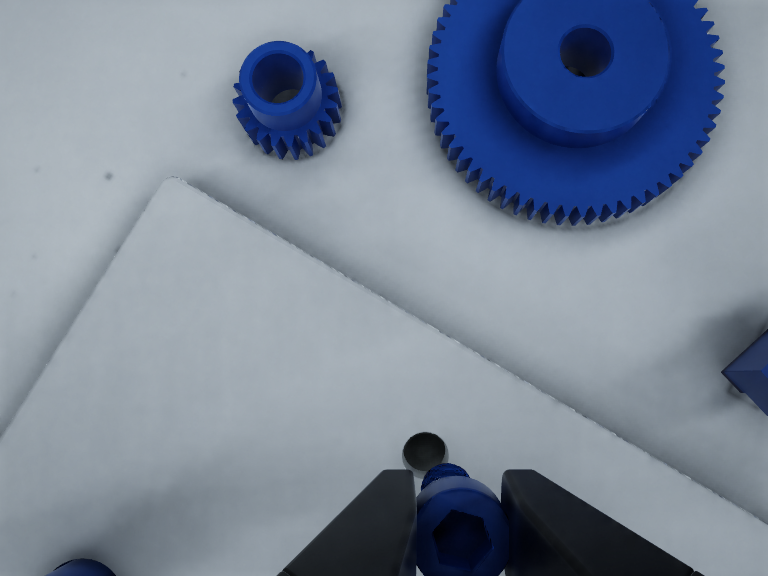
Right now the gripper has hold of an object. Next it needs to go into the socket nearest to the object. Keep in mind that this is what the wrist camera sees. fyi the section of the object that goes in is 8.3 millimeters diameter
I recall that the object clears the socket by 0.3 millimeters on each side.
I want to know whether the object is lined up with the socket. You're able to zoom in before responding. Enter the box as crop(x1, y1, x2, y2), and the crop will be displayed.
crop(370, 426, 520, 576)
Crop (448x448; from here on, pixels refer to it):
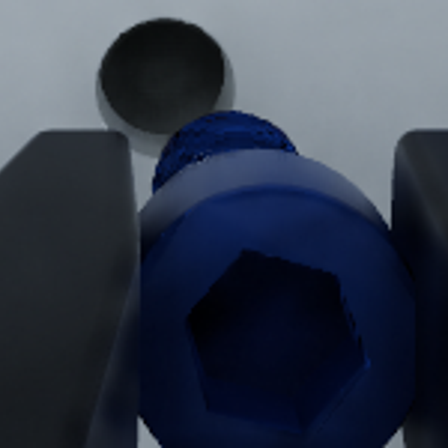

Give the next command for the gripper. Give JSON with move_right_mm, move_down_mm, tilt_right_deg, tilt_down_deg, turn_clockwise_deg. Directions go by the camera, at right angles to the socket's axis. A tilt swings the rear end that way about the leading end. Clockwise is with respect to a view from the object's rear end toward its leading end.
{"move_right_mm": -2.9, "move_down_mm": -2.5, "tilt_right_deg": -1, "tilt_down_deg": -5, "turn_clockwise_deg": 0}
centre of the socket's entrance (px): (165, 88)
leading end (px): (228, 185)
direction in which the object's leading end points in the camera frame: [0.01, 0.02, 1.00]
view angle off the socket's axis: 5 deg
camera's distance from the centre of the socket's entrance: 16.5 cm

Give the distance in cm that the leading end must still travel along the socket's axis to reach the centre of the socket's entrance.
Unclear from nearly end-on: roughly 2 to 3.7 cm. A side view would settle it.
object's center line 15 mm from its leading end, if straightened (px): (241, 226)
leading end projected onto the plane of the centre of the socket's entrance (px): (209, 126)
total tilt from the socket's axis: 6 deg
